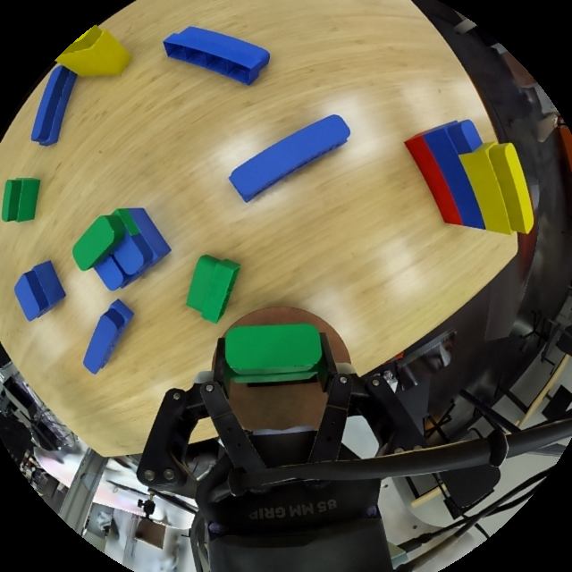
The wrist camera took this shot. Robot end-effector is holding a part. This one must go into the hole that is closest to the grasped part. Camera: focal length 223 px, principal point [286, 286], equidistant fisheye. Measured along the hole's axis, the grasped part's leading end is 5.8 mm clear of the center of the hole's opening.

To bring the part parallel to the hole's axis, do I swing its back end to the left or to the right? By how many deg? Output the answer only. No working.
left, 1 deg
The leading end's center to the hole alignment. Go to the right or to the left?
right
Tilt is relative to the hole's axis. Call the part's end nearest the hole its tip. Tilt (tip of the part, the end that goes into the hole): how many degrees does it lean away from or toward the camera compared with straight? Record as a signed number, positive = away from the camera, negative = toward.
6°
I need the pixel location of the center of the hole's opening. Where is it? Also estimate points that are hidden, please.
[282, 366]
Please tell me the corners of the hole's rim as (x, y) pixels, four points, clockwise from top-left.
[245, 350], [316, 346], [322, 381], [245, 387]
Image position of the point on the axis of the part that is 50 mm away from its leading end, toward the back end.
[273, 349]
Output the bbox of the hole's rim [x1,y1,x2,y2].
[245, 346, 322, 387]
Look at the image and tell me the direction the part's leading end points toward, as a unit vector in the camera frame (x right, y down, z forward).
[-0.08, 0.52, 0.85]
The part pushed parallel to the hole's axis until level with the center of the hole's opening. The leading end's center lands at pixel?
[271, 365]
